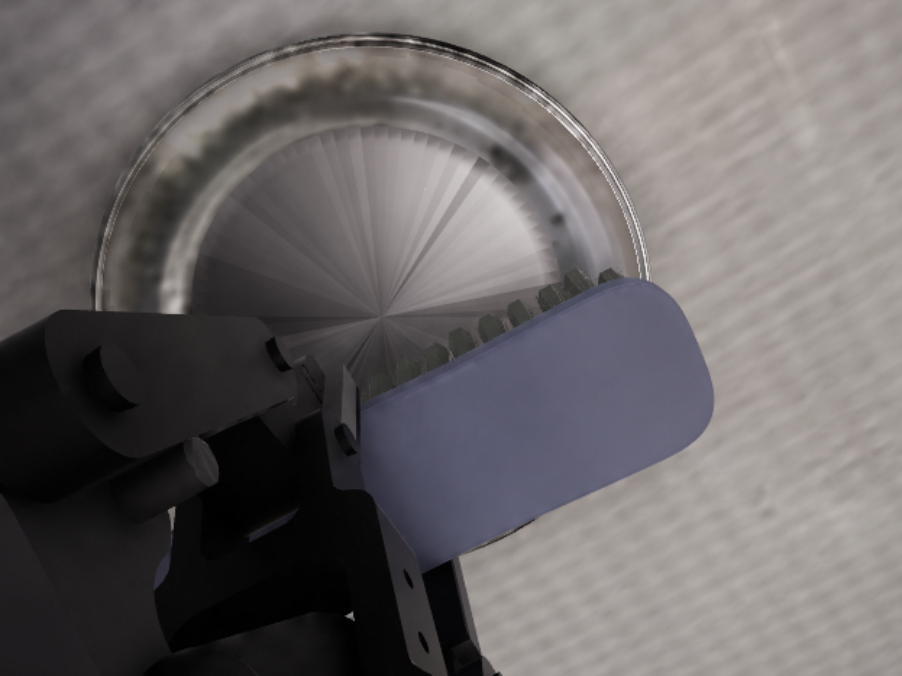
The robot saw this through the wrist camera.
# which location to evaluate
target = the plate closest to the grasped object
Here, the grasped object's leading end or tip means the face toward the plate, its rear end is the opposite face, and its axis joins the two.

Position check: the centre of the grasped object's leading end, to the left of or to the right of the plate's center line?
right

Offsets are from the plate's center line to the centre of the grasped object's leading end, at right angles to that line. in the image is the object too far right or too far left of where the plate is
too far right

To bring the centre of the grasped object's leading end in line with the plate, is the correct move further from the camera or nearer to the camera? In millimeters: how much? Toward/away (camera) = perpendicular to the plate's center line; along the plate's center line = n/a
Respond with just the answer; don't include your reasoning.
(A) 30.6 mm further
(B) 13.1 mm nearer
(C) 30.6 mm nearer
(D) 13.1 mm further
B

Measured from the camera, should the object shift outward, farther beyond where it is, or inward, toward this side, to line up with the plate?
Inward
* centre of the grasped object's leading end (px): [460, 396]
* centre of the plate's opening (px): [380, 332]
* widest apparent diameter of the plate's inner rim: 539 px
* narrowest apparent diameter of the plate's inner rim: 509 px
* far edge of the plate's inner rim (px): [407, 557]
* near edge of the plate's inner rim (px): [345, 46]
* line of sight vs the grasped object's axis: 24 deg
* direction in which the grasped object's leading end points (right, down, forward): [-0.09, -0.33, 0.94]
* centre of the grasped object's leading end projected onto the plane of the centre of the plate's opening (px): [455, 374]
